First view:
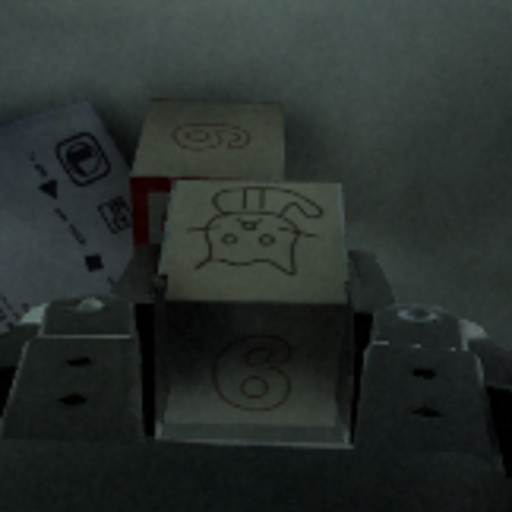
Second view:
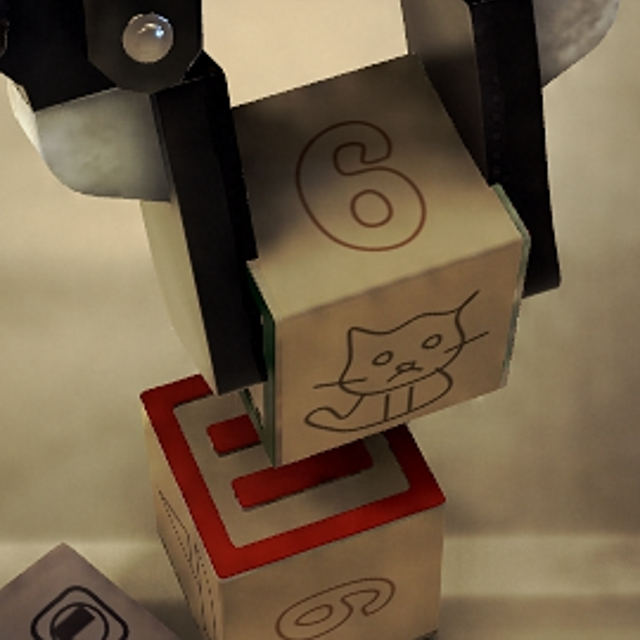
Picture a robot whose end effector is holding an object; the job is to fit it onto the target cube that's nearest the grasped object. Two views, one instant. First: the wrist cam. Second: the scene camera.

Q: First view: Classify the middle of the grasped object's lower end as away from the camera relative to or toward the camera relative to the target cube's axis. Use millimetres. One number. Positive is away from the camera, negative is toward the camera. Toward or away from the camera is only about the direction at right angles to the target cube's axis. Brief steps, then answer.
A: The first view: leading end at (256, 243), target cube at (206, 242)
The second view: leading end at (343, 333), target cube at (289, 444)
Let g be the gap along the axis, d the offset away from the first view's camera, and s the offset to the right in the first view
s ≈ 9.5 mm
In the first view it looks -0.9 mm out along the axis: 0.6 g + 0.8 d - 0.03 s = -0.9
In the second view it looks 13.1 mm out along the axis: 0.58 g - 0.78 d + 0.22 s = 13.1
Solving: g = 8.9 mm, d = -7.5 mm
Final answer: -7.5
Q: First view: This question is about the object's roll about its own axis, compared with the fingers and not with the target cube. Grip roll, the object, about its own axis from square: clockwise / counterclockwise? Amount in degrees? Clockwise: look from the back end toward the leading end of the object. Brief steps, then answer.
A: Across its leading end, its midline runs from (175, 241) to (337, 244)
Square in the fingers, that would run from (175, 240) to (337, 245)
So it's rolled about 1° counterclockwise
Final answer: counterclockwise, 1°
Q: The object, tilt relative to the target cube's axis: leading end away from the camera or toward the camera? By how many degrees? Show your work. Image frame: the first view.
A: Leading end at (256, 243)
30 mm back along its center line: (251, 368)
If it were straight, that would be at (251, 357)
The difference has a component of 11.2 px away from the camera
At about 4.63 px/mm, that's 11.2 / 4.63 = 2.4 mm
Its back end leans asin(2.4 / 30) = 5° that way, so its leading end points toward the camera
Final answer: toward, 5°
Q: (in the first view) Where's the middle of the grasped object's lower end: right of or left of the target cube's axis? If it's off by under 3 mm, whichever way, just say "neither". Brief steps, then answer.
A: Leading end at (256, 243), target cube at (206, 242)
Gap along the axis ≈ 8.9 mm
Pushed straight on, it lands at (257, 215)
Its miss has a component of 48.8 px right
Scale that way ≈ 5.13 px/mm
Offset = 48.8 / 5.13 = 9.5 mm
Final answer: right
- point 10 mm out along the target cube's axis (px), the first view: (202, 274)
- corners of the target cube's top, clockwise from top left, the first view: (128, 176), (283, 181), (277, 303), (135, 298)
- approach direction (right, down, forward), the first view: [0.02, -0.54, 0.84]
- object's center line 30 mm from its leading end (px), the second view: (350, 178)
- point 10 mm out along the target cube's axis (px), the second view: (287, 395)
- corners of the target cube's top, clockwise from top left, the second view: (136, 391), (354, 320), (449, 500), (218, 581)
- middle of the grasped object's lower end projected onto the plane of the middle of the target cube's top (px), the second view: (343, 378)
